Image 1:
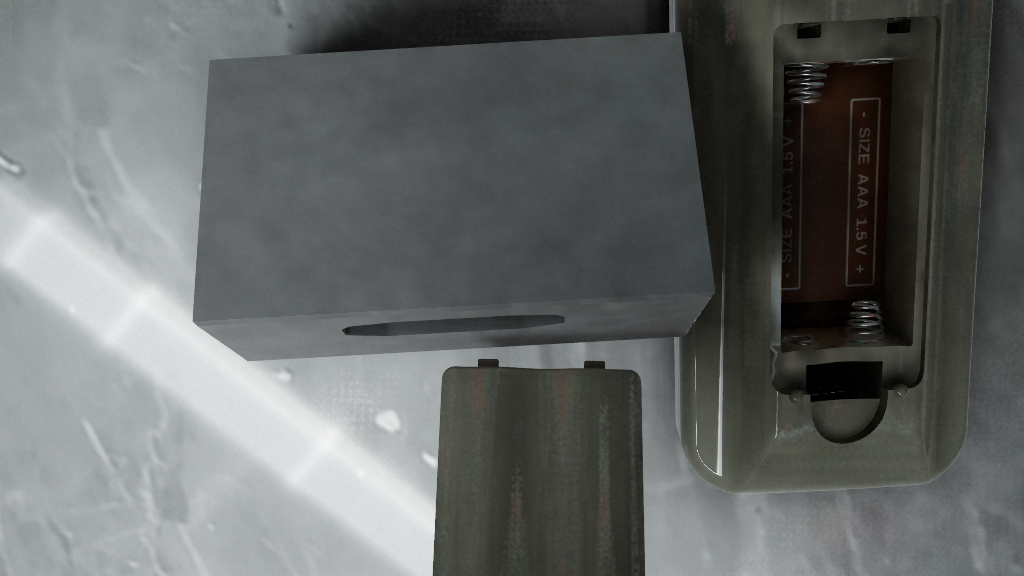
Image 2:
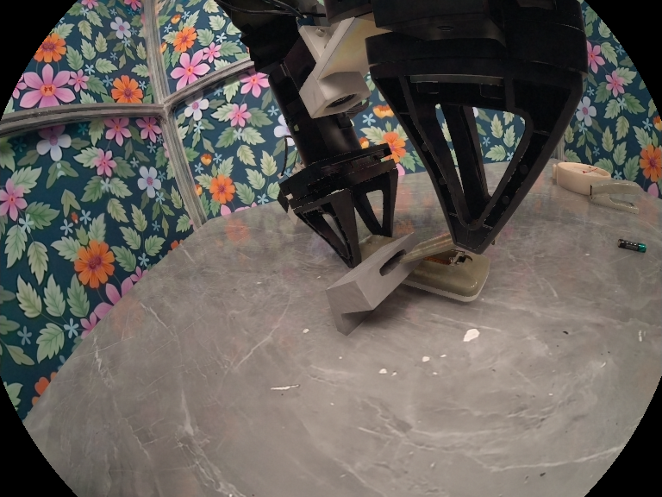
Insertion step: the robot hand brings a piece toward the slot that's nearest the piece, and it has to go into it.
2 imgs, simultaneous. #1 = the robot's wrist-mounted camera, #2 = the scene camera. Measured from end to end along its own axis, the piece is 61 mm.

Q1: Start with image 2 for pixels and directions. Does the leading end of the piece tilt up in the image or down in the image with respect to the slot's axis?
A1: up
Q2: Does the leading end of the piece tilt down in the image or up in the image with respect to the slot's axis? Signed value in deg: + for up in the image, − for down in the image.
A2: 2
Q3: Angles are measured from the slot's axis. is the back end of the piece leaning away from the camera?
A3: no
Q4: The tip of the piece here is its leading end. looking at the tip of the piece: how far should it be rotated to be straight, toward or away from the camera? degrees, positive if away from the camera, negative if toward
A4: -4°
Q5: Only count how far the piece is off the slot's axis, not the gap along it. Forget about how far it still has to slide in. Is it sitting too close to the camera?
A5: No
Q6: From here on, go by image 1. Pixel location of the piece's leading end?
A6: (541, 358)
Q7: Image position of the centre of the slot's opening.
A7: (454, 325)
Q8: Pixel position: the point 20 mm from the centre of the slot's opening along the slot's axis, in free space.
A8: (459, 490)
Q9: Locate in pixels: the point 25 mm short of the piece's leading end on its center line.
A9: (538, 570)
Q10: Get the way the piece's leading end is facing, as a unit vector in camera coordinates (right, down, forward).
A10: [0.02, -0.96, 0.28]
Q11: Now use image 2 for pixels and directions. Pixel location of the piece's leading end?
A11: (409, 253)
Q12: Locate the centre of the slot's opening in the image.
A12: (393, 262)
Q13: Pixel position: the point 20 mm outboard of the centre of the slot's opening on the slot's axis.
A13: (417, 252)
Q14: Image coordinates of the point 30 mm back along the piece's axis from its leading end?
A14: (446, 241)
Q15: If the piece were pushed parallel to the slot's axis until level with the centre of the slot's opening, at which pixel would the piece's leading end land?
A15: (404, 255)
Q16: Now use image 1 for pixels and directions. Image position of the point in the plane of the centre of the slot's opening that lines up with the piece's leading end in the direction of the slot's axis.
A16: (539, 323)
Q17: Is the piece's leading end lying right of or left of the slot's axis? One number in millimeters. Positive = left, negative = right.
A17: -10.7
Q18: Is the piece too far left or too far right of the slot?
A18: right
